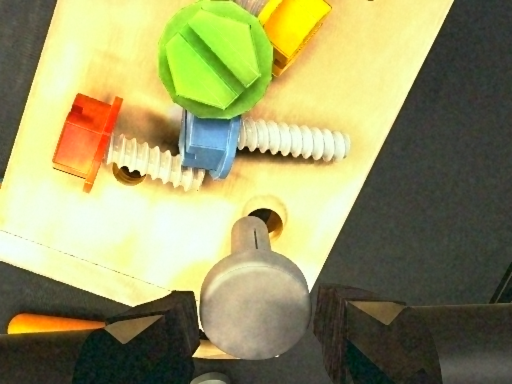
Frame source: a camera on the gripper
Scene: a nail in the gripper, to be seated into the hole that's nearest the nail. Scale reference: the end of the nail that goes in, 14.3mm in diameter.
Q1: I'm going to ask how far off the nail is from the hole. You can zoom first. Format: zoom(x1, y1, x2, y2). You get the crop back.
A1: zoom(190, 180, 330, 320)
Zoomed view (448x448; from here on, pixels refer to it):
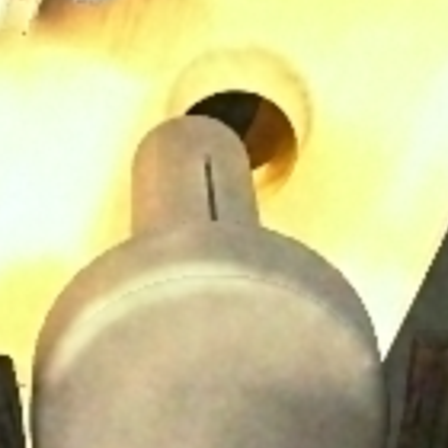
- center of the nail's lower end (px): (190, 167)
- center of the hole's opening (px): (234, 150)
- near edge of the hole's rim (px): (228, 90)
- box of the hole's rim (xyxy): [171, 90, 297, 209]
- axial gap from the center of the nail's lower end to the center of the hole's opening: 3.3 mm
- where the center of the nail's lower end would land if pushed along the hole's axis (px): (189, 157)
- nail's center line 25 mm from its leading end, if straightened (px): (195, 252)
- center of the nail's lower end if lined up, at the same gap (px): (235, 160)
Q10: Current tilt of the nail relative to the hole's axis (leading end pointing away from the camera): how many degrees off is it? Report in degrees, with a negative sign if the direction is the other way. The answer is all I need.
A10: -5
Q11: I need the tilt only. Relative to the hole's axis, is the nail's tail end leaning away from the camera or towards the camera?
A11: away
